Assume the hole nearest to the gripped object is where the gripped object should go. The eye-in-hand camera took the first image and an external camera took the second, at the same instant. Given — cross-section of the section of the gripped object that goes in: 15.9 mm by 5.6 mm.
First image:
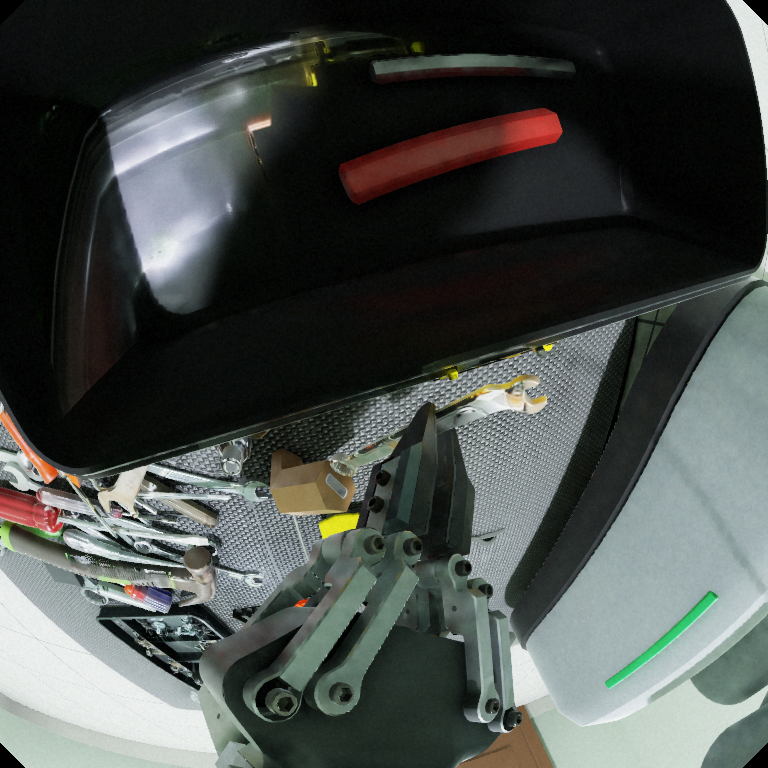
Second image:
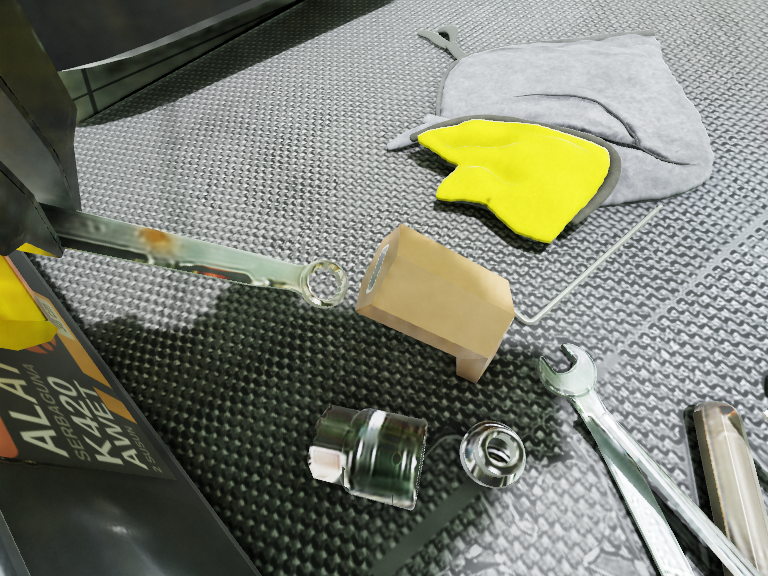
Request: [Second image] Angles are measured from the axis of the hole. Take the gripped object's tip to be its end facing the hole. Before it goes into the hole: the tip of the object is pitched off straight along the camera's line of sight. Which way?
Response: Away from the lens
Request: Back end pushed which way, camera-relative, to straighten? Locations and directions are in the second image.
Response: Away from the camera.
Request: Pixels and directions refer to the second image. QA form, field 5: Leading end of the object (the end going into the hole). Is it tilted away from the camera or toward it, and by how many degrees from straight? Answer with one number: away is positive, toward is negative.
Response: 10°
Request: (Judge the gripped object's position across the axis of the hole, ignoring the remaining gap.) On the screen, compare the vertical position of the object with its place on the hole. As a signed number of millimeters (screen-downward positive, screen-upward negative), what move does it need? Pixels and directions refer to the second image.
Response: -11 mm
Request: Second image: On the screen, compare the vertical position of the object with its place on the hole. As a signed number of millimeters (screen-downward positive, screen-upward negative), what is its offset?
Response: +11 mm
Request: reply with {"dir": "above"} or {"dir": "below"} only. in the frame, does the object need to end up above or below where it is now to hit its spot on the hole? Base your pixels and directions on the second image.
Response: {"dir": "above"}
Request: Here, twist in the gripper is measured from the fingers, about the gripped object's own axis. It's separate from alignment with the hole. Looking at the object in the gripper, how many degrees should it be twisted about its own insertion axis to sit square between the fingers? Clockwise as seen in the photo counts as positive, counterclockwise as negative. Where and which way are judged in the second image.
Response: -5°
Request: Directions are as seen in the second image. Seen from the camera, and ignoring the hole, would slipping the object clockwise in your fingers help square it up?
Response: No
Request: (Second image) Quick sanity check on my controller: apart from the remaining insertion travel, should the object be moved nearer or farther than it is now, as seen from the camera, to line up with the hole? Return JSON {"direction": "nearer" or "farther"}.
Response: {"direction": "nearer"}
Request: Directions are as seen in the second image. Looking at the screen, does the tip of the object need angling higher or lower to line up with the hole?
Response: Lower
